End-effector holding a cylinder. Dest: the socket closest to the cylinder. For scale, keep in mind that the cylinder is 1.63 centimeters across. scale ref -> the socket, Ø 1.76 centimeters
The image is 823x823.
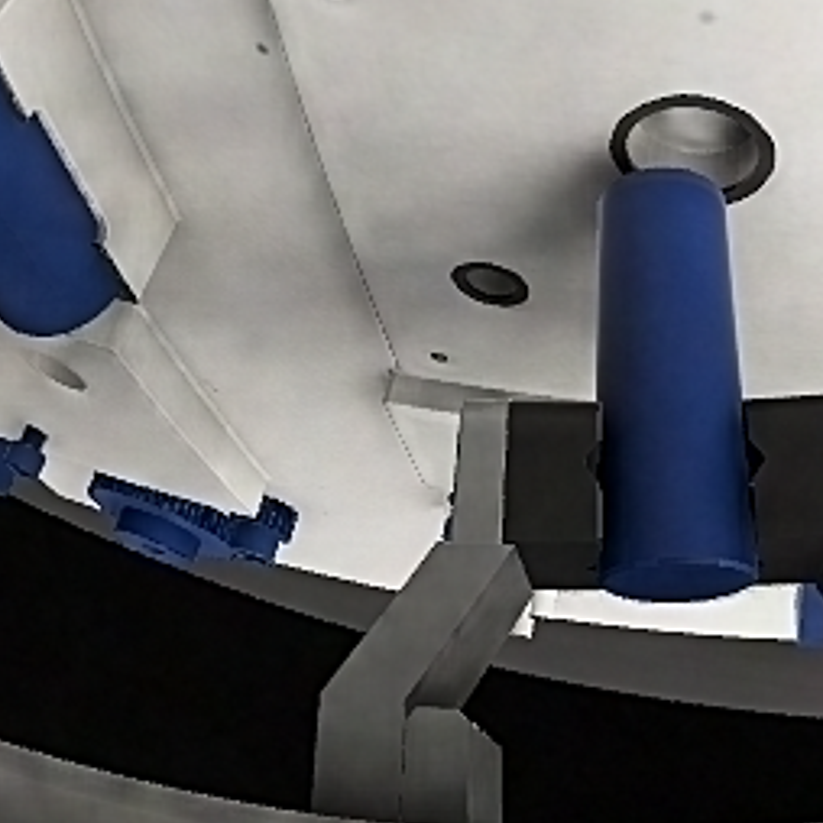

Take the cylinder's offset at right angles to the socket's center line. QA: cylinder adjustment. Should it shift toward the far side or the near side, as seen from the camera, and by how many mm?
Near side, 2.2 mm

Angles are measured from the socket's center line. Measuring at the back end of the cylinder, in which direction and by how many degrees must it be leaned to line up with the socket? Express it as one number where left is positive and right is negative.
+7°

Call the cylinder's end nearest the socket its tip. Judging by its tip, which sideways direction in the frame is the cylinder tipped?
Left

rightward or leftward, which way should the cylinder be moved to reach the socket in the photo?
rightward

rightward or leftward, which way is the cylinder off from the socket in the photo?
leftward

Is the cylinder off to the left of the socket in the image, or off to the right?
It's off to the left.
